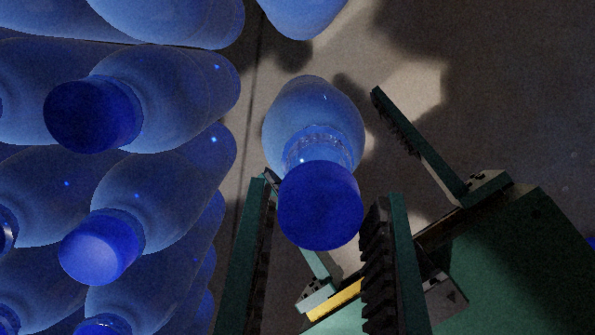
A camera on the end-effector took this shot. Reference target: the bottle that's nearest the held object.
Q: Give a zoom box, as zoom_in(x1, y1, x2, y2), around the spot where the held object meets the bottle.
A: zoom_in(250, 110, 410, 270)
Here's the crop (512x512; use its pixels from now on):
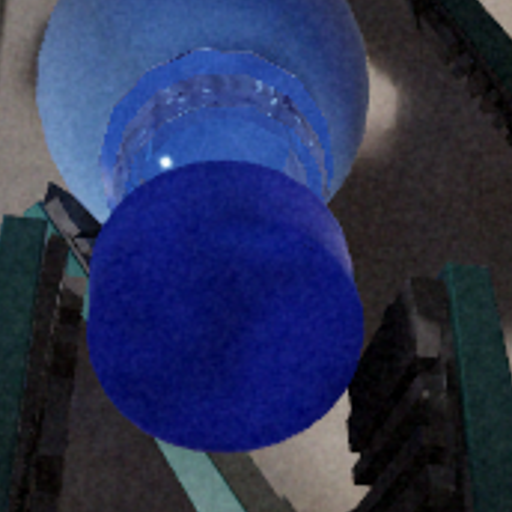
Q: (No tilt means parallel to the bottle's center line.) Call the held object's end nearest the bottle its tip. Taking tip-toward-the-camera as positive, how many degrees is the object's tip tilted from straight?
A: 6.8 degrees
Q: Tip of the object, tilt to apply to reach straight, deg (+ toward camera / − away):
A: -6.8°
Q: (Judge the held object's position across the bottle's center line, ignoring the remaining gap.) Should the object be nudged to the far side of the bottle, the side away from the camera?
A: No
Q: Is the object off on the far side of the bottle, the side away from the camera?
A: Yes
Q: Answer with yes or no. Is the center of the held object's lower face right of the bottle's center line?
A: no
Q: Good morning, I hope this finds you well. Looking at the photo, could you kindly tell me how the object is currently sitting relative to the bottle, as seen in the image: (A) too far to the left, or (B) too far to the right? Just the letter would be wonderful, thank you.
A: A
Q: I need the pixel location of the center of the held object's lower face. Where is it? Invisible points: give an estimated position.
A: (219, 279)
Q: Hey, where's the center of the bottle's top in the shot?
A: (223, 202)
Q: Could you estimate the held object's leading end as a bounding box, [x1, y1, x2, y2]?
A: [90, 160, 350, 386]
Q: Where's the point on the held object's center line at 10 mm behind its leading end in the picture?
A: (224, 327)
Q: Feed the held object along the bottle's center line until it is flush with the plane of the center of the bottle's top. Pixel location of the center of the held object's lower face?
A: (214, 243)
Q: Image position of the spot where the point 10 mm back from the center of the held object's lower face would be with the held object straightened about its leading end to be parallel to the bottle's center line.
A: (225, 317)
